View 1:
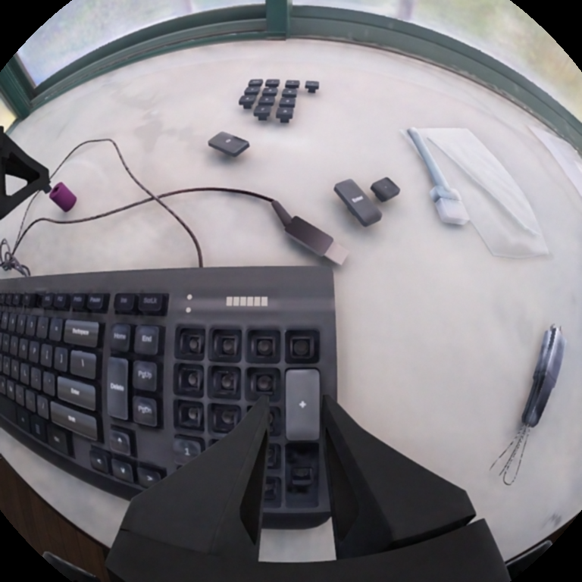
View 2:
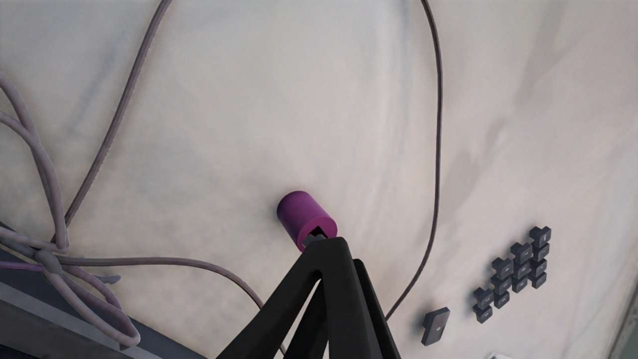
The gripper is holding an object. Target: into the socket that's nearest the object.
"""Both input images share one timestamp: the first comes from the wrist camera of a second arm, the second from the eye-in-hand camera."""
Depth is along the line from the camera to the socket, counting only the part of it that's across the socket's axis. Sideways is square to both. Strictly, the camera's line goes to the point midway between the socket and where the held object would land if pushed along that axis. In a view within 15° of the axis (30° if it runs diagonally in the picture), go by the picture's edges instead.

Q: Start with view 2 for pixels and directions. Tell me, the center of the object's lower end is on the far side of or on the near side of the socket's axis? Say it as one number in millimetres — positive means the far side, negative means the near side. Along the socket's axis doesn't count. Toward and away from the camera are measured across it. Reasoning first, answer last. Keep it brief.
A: View 2: leading end at (310, 243), socket at (317, 236)
View 1: leading end at (48, 191), socket at (55, 189)
Let g be the gap along the axis, d the offset away from view 2's camera, and s the offset to the right in view 2
s ≈ -4.3 mm
In view 2 it looks 0.3 mm out along the axis: 0.69 g + 0.73 d + 0.02 s = 0.3
In view 1 it looks 5.0 mm out along the axis: 0.92 g - 0.33 d + 0.2 s = 5.0
Solving: g = 4.9 mm, d = -4.1 mm
Final answer: -4.1
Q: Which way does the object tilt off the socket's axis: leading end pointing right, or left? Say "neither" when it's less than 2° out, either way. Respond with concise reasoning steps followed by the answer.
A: Leading end at (310, 243)
10 mm back along its center line: (323, 254)
If it were straight, that would be at (320, 257)
The difference has a component of 3.9 px right
At about 2.55 px/mm, that's 3.9 / 2.55 = 1.5 mm
Its tail end leans asin(1.5 / 10) = 9° that way, so its leading end points left
Final answer: Left
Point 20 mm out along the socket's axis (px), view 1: (44, 178)
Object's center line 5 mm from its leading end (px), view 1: (46, 187)
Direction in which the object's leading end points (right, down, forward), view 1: [0.01, 0.46, 0.89]
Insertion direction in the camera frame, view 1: [0.00, 0.32, 0.95]
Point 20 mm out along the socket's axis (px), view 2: (339, 264)
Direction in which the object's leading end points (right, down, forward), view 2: [-0.55, -0.29, 0.78]
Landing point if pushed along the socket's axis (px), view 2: (305, 237)
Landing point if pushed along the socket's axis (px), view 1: (51, 194)
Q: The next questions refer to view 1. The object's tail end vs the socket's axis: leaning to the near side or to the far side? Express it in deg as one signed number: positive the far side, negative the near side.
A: 5
